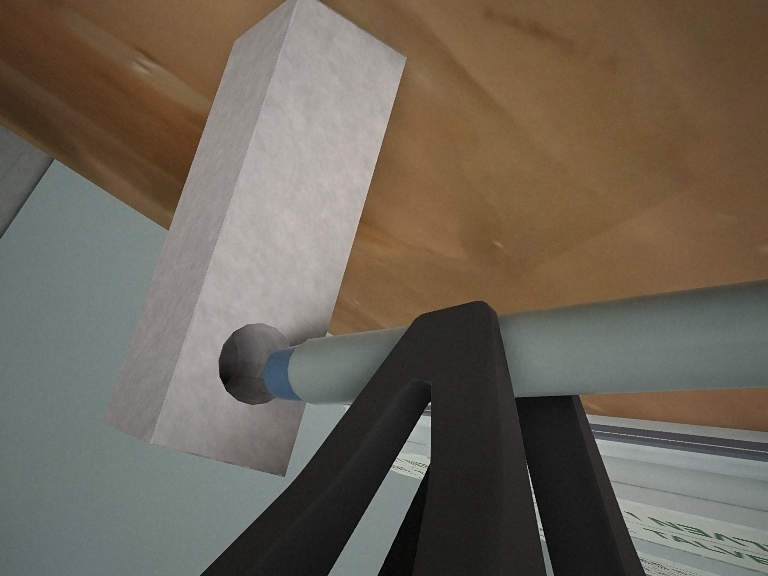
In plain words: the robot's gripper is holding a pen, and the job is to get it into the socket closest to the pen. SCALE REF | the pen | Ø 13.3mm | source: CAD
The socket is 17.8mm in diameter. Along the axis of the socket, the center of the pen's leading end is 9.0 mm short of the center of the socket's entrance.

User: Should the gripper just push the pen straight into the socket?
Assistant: No. Swing the pen's tail end 7° down in the image and 10° toward the camera, pivoting on its leading end. Move the pen 2.4 mm toward the camera. Then slide it straight in.
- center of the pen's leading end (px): (284, 374)
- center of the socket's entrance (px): (257, 363)
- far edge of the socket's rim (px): (293, 368)
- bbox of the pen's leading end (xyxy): [263, 348, 304, 399]
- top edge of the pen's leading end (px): (285, 348)
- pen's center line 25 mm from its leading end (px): (364, 367)
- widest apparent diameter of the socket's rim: 83 px
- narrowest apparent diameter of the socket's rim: 74 px
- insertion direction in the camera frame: [-0.55, 0.03, 0.83]
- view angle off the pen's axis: 37°
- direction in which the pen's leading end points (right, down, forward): [-0.70, 0.13, 0.70]
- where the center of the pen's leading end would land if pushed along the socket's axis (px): (266, 371)
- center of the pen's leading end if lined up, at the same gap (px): (274, 365)
